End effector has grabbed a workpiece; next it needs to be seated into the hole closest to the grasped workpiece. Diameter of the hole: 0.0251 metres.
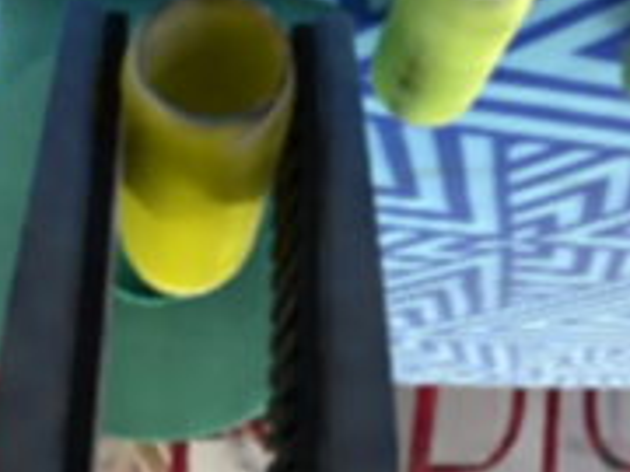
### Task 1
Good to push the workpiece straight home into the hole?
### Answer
No. Swing the workpiece's back end 3° left and 21° toward the bottom of the picture, pivoting on its leading end. Move the workpiece 5.6 mm left and 1.6 mm toward the top of the picture. Then slide it straight in.
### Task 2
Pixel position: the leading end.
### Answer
(184, 241)
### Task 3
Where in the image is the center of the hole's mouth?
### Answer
(153, 232)
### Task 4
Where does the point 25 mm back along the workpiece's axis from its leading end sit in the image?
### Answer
(194, 175)
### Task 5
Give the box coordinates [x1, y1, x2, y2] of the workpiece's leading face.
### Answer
[127, 189, 241, 294]
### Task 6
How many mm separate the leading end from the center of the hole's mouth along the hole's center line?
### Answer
Can't tell exactly from nearly end-on: roughly 10 to 30 mm. A look from the side would settle it.
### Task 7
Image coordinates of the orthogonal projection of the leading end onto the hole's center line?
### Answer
(149, 231)
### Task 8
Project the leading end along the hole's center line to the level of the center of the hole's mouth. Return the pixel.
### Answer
(185, 241)
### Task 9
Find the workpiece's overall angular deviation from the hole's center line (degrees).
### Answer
22
